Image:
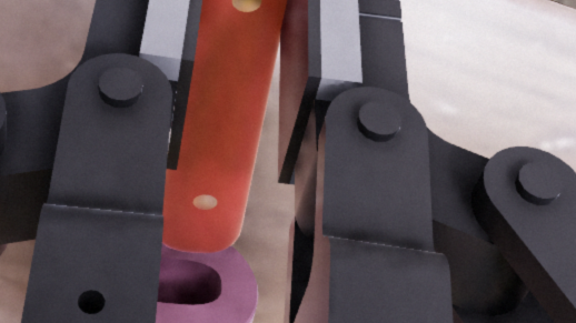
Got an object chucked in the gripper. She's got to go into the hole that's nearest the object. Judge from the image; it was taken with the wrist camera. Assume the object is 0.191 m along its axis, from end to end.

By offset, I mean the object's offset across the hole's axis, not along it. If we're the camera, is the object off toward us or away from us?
away from us

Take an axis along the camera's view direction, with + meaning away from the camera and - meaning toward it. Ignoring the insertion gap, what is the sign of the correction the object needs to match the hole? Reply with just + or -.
-

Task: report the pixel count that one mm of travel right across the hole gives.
5.1

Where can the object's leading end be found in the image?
(192, 240)

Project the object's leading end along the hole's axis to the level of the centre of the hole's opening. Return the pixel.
(187, 263)

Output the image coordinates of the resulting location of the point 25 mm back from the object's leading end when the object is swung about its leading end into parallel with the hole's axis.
(213, 141)

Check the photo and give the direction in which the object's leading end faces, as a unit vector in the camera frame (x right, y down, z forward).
[-0.14, 0.68, 0.72]

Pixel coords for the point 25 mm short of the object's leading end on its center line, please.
(209, 159)

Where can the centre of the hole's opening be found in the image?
(174, 280)

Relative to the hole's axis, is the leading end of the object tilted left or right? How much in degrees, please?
0°

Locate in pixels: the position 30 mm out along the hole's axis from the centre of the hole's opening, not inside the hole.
(197, 162)

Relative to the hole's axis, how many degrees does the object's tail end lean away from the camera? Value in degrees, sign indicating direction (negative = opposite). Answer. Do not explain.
-11

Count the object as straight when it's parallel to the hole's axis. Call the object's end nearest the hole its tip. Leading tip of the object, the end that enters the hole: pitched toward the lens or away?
Away
